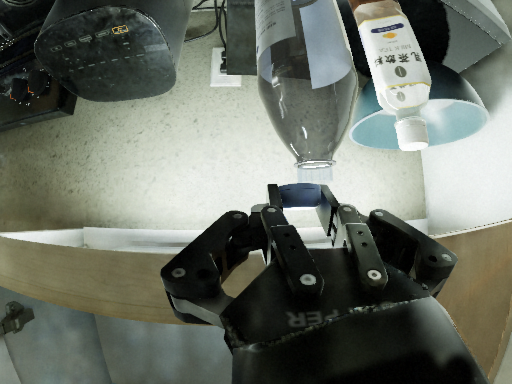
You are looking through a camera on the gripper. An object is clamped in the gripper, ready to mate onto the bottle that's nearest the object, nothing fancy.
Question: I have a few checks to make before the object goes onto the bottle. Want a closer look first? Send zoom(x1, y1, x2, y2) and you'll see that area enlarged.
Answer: zoom(230, 130, 370, 270)
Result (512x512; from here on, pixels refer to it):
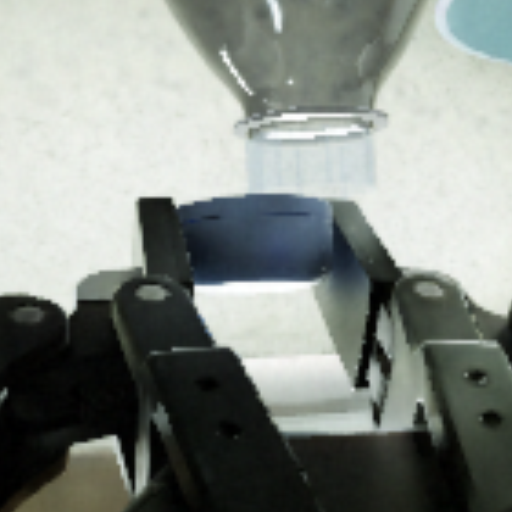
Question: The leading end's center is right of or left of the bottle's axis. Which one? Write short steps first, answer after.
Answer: Leading end at [249, 209], bottle at [314, 193]
Gap along the axis ≈ 3.3 mm
Pushed straight on, it lands at [248, 193]
Its miss has a component of 65.6 px left
Scale that way ≈ 5.06 px/mm
Offset = 65.6 / 5.06 = 13.0 mm
=> left
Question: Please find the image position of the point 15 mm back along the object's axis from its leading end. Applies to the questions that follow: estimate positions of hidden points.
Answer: [252, 287]
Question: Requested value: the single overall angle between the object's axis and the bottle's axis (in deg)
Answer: 4°
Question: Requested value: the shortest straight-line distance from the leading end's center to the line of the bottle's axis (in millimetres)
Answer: 13.9 mm
